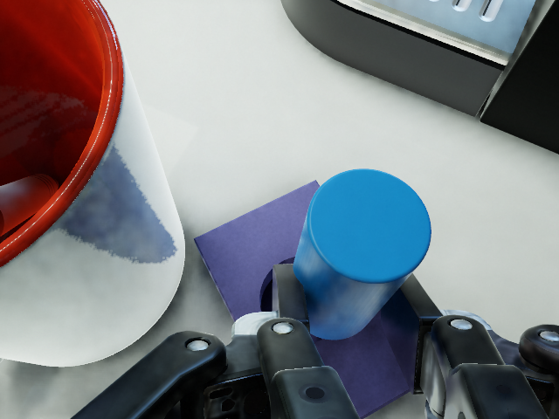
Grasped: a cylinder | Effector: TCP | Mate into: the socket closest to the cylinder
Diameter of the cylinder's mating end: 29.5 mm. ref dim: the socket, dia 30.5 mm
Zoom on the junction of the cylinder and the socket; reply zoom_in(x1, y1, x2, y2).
zoom_in(240, 190, 450, 400)
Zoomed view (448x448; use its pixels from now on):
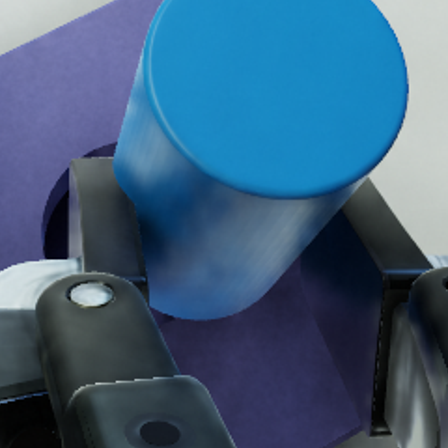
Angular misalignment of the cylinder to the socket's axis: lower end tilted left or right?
Left
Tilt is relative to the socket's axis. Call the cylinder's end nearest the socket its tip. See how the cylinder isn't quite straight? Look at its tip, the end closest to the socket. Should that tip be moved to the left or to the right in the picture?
Right
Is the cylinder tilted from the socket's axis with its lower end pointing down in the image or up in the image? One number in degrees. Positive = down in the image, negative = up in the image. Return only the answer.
+3
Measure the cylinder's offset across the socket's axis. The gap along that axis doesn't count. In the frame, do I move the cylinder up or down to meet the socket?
up
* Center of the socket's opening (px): (136, 230)
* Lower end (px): (194, 225)
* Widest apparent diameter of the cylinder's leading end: 193 px
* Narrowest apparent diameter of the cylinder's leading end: 180 px
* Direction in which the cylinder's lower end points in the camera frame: [-0.07, 0.43, 0.90]
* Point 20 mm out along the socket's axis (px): (142, 197)
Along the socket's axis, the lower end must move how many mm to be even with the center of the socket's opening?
Hard to tell from nearly end-on: roughly 0 to 19 mm. A look from the side would help.
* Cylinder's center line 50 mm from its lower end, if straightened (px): (233, 118)
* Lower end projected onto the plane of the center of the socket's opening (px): (189, 237)
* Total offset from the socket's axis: 8.7 mm
